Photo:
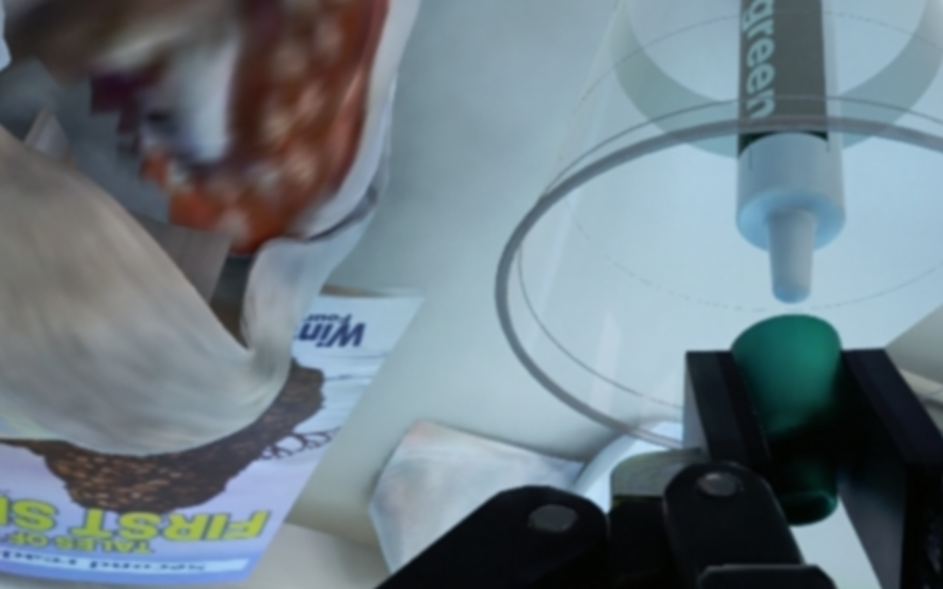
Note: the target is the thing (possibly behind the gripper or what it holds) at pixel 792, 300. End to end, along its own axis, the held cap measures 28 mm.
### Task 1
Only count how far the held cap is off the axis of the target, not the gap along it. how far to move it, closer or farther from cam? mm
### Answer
closer, 0.9 mm
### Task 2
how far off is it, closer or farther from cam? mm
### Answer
farther, 0.9 mm
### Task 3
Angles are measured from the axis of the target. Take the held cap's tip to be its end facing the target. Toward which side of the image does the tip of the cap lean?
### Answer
Left
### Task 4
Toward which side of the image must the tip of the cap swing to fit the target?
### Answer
Right
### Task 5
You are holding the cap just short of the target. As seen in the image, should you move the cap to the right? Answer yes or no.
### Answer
Yes
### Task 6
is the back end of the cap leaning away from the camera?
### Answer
no
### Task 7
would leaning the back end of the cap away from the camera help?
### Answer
yes
